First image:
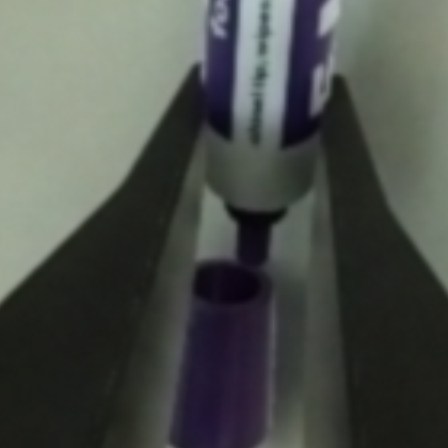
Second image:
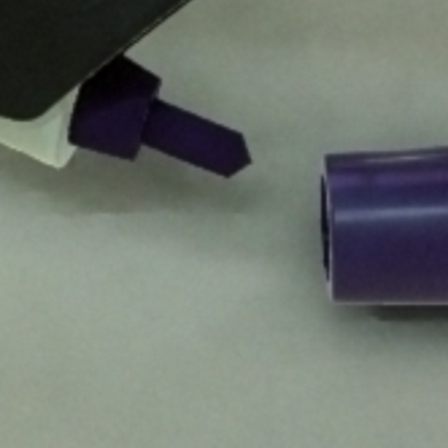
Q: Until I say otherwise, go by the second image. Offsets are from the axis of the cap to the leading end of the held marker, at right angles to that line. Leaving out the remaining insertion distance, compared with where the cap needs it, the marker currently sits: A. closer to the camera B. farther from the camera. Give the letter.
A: B
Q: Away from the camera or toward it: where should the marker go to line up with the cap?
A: Toward it
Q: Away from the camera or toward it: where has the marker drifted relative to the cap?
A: Away from it
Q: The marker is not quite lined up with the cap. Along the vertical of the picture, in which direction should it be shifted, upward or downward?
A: Downward
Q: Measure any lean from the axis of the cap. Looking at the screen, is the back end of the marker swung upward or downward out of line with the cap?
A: upward
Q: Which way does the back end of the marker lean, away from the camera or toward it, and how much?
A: Toward the camera, 7 degrees.
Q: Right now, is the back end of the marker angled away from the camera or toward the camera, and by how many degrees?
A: Toward the camera, 7 degrees
